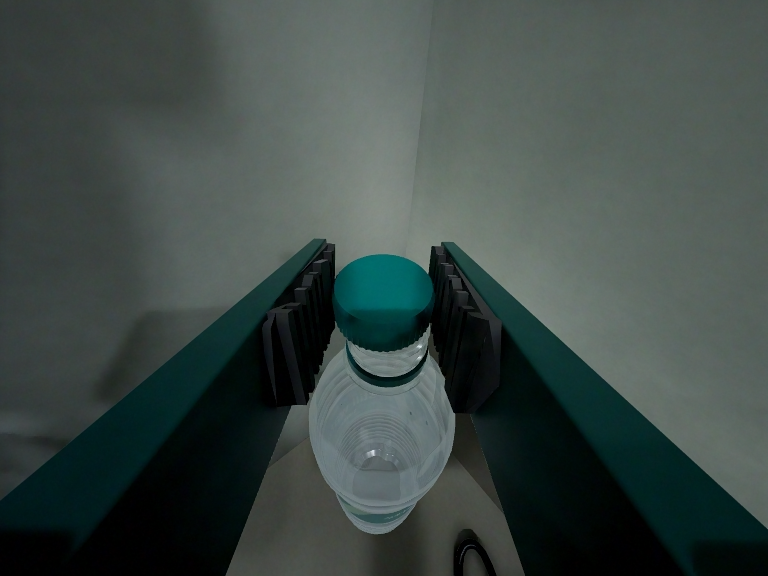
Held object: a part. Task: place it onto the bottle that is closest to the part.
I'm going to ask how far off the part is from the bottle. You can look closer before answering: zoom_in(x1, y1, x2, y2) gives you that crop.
zoom_in(300, 240, 490, 430)
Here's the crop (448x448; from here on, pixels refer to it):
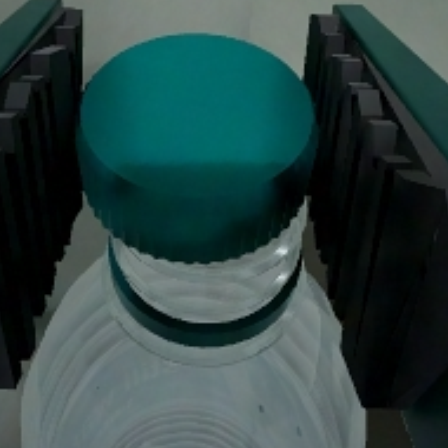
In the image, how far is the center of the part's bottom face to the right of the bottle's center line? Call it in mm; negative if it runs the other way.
-2
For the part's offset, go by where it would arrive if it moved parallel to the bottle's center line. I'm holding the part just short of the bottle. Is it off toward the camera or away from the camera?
It's off away from the camera.
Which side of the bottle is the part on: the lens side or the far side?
the far side
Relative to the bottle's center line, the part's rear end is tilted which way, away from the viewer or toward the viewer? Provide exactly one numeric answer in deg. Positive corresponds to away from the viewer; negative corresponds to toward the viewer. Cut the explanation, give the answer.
-4.0
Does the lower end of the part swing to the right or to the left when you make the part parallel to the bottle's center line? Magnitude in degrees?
0.7 degrees left
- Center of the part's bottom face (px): (195, 163)
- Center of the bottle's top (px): (208, 192)
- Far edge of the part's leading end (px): (200, 87)
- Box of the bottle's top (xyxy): [110, 127, 308, 280]
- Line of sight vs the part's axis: 39.6 degrees
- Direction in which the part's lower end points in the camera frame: [-0.02, 0.70, 0.71]
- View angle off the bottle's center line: 40.7 degrees
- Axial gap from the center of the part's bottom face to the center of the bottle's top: 3 mm
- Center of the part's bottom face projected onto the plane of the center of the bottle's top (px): (195, 177)
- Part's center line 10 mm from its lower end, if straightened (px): (197, 110)
